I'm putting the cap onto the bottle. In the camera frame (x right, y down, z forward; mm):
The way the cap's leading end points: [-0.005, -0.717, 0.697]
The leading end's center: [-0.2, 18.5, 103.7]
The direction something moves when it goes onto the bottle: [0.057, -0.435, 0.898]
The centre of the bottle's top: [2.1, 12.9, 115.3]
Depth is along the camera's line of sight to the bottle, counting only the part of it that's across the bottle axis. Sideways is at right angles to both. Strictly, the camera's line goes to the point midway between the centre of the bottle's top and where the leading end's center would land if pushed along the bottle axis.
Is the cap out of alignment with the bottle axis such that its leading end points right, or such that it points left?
left

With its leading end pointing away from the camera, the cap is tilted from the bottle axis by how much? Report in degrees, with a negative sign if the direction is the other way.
-20

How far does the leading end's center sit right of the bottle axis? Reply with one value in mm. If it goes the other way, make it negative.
-1.6
